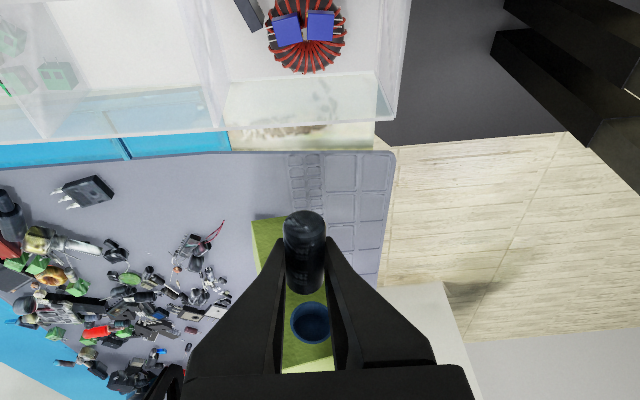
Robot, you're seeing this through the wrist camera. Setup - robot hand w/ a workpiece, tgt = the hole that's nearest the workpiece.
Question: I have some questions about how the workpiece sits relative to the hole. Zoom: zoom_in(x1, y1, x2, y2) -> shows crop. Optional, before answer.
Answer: zoom_in(210, 190, 410, 390)
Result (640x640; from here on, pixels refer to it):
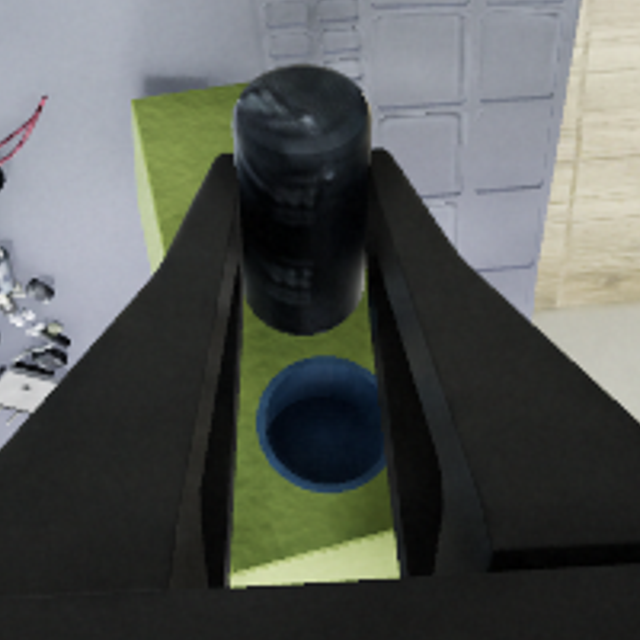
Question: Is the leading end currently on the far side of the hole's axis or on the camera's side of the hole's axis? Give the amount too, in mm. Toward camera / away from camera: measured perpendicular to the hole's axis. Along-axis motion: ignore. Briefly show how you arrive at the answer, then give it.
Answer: Leading end at [303, 291], hole at [327, 421]
Gap along the axis ≈ 15.7 mm
Pushed straight in, it lands at [297, 342]
Its miss has a component of 74.0 px away from the camera
Scale that way ≈ 5.62 px/mm
Offset = 74.0 / 5.62 = 13.2 mm
Final answer: far side, 13.2 mm
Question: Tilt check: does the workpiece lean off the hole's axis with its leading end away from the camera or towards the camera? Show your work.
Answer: Leading end at [303, 291]
30 mm back along its center line: [301, 159]
If it were straight, that would be at [317, 173]
The difference has a component of 12.7 px away from the camera
At about 5.59 px/mm, that's 12.7 / 5.59 = 2.3 mm
Its rear end leans asin(2.3 / 30) = 4° that way, so its leading end points towards the camera
Final answer: towards
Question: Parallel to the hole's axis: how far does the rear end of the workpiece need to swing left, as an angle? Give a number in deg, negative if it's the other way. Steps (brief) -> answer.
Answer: Leading end at [303, 291]
30 mm back along its center line: [301, 159]
If it were straight, that would be at [317, 173]
The difference has a component of 18.7 px left
At about 7.1 px/mm, that's 18.7 / 7.1 = 2.6 mm
Its rear end leans asin(2.6 / 30) = 5° that way, so its leading end points right
Final answer: -5
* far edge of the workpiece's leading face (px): [311, 245]
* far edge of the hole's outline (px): [335, 363]
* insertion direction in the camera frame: [-0.10, 0.71, 0.69]
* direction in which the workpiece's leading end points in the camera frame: [-0.02, 0.77, 0.63]
